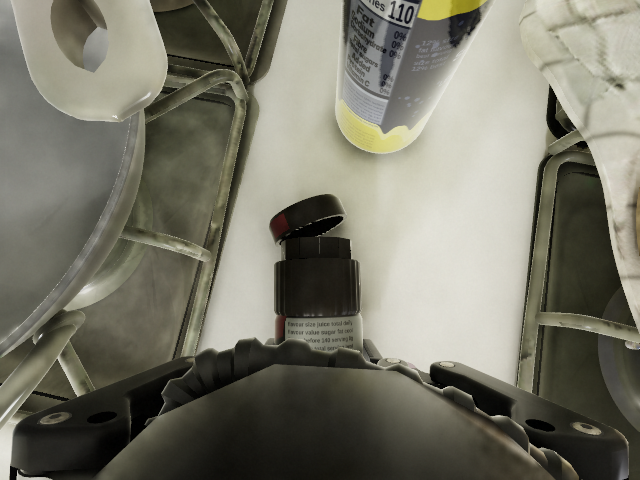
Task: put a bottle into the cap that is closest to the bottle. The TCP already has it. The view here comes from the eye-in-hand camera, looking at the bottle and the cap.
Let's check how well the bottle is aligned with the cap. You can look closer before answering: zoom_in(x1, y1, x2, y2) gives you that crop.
zoom_in(240, 120, 480, 360)
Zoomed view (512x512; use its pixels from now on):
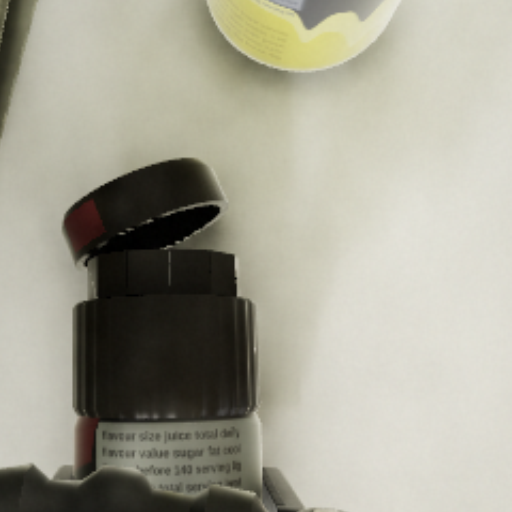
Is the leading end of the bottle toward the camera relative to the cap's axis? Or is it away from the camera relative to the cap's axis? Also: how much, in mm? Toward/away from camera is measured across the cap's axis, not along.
Unclear from this view: somewhere between 13.0 mm toward and 2.0 mm toward. I'd look again from closer, or from another side.
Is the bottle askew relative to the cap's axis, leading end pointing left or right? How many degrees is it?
right, 21.5°
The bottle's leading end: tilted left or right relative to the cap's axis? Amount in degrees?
right, 21.5°
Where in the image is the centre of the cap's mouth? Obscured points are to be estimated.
[153, 238]
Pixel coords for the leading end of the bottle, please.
[163, 260]
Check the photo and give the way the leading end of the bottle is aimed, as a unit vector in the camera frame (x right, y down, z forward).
[-0.02, -0.99, 0.15]
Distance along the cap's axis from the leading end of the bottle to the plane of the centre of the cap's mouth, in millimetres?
7.9 mm
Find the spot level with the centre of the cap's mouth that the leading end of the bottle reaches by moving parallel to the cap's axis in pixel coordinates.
[151, 230]
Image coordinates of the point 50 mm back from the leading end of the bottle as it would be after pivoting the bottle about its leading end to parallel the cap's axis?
[248, 462]
